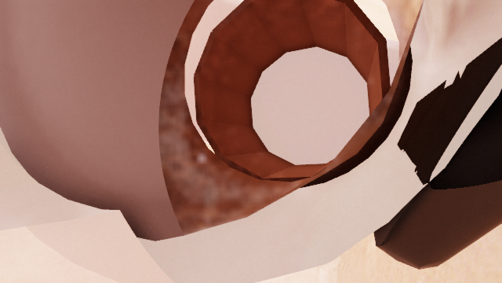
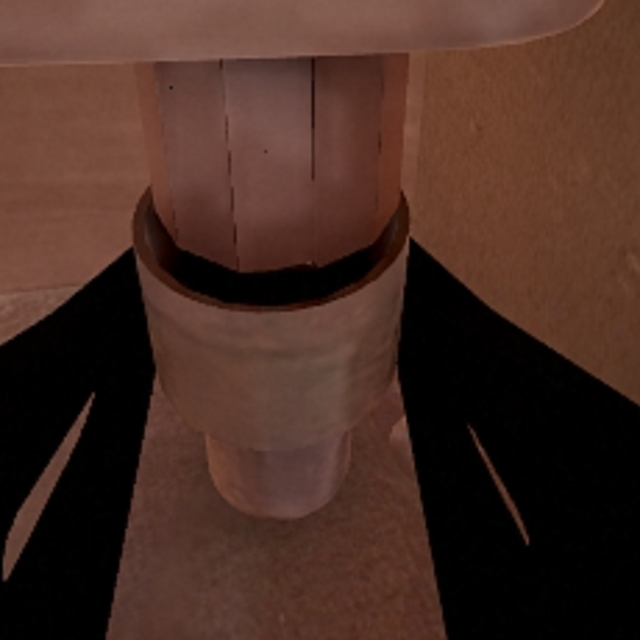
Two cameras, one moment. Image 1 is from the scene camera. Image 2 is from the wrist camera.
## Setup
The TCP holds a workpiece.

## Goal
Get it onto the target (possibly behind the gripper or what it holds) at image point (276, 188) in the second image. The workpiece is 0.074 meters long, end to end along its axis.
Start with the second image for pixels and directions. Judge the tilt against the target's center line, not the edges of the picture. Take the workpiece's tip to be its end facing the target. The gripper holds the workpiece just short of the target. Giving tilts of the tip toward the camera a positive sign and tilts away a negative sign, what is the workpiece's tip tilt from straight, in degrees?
+2°
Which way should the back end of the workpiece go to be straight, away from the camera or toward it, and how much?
Toward the camera, 2 degrees.
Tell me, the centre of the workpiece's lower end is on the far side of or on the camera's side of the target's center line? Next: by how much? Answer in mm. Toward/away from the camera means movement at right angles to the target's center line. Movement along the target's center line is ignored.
2 mm to the camera's side
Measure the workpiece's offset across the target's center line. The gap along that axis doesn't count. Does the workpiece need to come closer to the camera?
No.
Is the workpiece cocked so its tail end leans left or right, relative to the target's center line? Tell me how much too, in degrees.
1° left
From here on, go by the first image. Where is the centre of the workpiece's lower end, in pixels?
(276, 72)
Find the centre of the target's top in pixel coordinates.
(279, 85)
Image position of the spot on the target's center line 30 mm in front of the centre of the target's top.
(195, 22)
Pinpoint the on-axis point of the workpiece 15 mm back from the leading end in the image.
(244, 50)
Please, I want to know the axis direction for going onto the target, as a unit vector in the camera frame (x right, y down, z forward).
[0.35, 0.00, 0.94]
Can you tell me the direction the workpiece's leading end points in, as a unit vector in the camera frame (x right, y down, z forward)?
[0.38, -0.04, 0.92]
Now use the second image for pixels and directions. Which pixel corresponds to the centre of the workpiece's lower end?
(271, 205)
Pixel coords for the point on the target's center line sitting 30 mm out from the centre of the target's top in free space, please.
(281, 320)
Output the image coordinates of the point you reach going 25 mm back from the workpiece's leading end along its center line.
(274, 311)
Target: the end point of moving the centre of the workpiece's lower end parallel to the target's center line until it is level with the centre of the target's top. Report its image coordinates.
(270, 195)
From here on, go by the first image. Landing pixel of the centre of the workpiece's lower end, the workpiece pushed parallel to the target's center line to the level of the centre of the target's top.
(278, 75)
